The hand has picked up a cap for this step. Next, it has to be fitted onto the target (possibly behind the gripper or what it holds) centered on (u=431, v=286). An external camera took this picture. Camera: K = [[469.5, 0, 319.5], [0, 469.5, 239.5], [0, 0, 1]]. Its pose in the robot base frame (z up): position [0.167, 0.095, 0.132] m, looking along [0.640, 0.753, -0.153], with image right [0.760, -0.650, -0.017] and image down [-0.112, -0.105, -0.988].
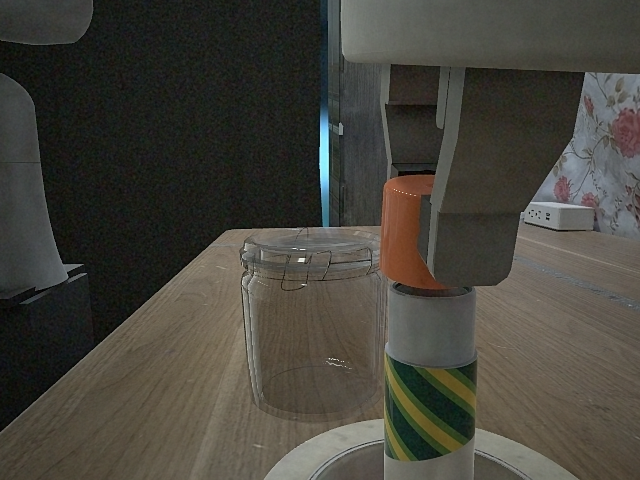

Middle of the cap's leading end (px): (426, 268)
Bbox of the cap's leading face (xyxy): [379, 250, 474, 289]
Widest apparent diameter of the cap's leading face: 96 px
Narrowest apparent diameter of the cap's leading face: 37 px
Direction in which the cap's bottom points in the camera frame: [-0.01, 0.93, 0.35]
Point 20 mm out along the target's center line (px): (432, 216)
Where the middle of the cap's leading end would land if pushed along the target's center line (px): (425, 286)

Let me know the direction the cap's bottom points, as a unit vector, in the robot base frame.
[0.12, 0.17, -0.98]

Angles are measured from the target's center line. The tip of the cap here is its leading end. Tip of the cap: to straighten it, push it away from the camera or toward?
Toward

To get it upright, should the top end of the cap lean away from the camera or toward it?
away

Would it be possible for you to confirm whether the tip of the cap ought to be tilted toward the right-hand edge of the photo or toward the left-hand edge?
It ought to be tilted toward the right-hand edge.

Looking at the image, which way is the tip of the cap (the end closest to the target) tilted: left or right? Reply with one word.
left

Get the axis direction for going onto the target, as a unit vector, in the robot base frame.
[0.00, 0.00, -1.00]

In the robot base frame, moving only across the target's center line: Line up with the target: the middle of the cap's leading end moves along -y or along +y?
-y

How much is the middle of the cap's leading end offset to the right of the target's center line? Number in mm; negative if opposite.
-1.7

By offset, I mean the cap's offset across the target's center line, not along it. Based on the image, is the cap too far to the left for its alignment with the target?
Yes
